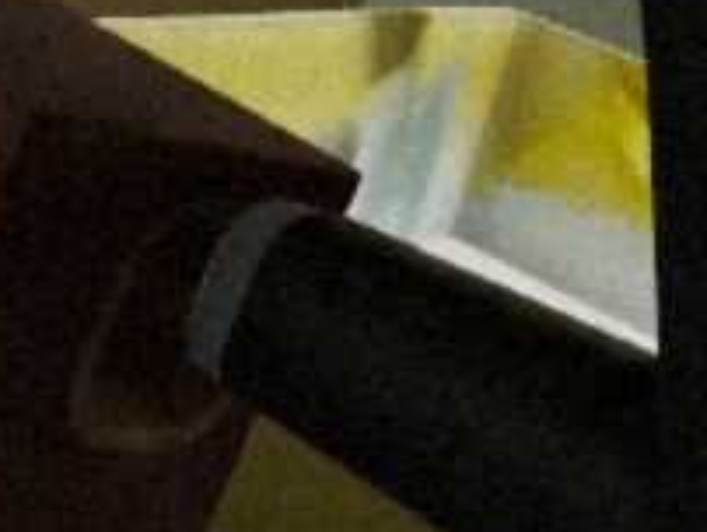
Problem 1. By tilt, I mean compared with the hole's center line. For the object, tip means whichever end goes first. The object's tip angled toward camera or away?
toward

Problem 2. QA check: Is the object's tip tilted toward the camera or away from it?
The tip is tilted 5° toward the camera.

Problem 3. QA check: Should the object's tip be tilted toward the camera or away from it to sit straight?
The tip should be tilted 5° away from the camera.

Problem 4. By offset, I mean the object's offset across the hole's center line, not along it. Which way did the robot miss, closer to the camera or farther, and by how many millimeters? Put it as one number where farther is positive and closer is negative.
-2 mm

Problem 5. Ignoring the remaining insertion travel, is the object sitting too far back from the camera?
No.

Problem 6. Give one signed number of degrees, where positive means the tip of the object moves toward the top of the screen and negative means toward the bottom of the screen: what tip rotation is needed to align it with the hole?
3

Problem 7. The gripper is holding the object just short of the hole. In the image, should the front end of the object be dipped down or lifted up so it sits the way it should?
up

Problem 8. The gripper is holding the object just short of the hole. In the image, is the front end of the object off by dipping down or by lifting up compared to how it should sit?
down

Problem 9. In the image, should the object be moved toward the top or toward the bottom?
Bottom

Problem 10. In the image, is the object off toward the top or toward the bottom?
Top

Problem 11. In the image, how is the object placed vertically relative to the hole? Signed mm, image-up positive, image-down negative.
+4 mm
